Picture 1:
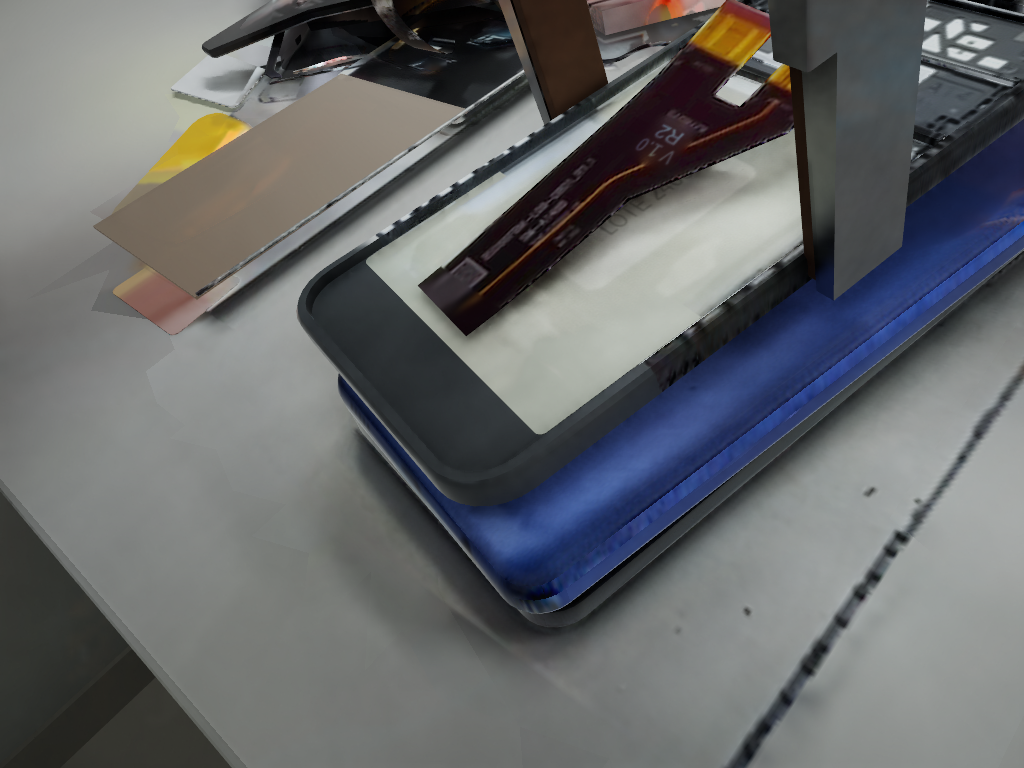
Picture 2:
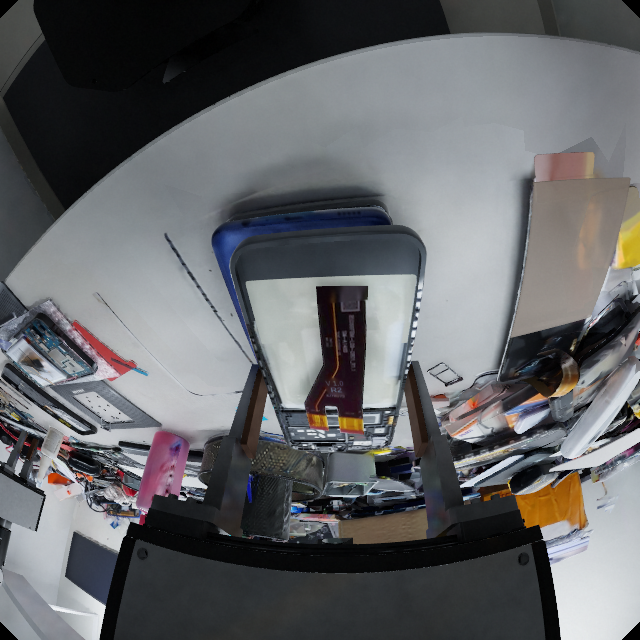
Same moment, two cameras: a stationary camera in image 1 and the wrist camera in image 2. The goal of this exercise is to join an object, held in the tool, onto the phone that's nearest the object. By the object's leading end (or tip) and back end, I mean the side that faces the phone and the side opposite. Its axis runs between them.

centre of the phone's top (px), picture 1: (728, 247)
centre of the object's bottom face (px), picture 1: (697, 181)
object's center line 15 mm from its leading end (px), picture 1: (688, 118)
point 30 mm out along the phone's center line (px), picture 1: (721, 116)
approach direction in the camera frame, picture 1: [0.22, 0.68, 0.70]
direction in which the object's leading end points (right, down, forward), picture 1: [0.28, 0.63, 0.72]
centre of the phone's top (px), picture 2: (318, 356)
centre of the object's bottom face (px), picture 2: (335, 374)
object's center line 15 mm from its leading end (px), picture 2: (334, 397)
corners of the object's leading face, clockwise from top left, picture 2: (226, 234), (426, 225), (389, 441), (289, 442)
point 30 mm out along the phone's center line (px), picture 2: (316, 403)
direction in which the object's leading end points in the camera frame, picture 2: [0.05, -0.65, 0.76]
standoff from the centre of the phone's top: 12 mm
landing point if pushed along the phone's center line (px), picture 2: (334, 356)
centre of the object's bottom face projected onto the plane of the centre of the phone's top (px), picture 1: (701, 228)
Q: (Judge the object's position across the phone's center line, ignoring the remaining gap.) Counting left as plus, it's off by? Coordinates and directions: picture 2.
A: -9 mm
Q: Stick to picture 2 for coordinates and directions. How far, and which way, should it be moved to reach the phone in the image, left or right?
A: 9 mm left
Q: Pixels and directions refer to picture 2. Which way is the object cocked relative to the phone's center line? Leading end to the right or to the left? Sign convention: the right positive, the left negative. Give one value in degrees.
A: 1
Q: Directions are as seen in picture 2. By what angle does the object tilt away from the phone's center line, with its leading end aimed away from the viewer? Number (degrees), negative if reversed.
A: 4
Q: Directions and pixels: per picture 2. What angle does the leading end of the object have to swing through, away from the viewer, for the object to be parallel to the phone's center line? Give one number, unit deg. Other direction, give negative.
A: -4
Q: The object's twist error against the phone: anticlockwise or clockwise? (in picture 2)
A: The twist error is clockwise.
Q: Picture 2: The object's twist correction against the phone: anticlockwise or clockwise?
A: The twist correction is anticlockwise.
